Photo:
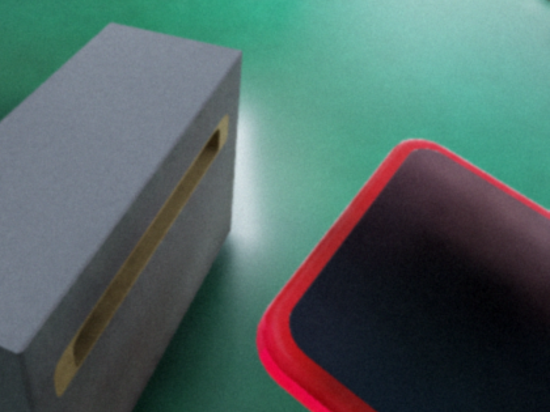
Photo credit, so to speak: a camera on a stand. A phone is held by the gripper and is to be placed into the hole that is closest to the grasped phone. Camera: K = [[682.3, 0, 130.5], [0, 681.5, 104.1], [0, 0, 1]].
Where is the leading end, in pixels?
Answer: (335, 221)
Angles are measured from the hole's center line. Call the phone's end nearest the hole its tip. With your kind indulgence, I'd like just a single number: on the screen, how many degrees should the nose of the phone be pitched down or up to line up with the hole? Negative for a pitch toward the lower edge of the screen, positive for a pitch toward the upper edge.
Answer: -19°
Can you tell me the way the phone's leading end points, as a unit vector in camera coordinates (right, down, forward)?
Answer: [-0.76, -0.54, 0.37]
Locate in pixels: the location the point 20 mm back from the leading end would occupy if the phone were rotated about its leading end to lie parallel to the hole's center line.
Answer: (426, 249)
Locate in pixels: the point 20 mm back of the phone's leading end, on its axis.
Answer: (413, 276)
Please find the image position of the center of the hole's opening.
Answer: (159, 228)
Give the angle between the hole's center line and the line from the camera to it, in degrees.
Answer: 72°
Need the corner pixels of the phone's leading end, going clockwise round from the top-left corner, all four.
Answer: (404, 132), (391, 153), (247, 335), (259, 316)
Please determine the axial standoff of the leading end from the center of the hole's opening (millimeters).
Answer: 41.4 mm
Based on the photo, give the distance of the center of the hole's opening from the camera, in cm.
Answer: 17.9 cm
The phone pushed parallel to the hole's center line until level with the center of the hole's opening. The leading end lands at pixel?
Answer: (173, 172)
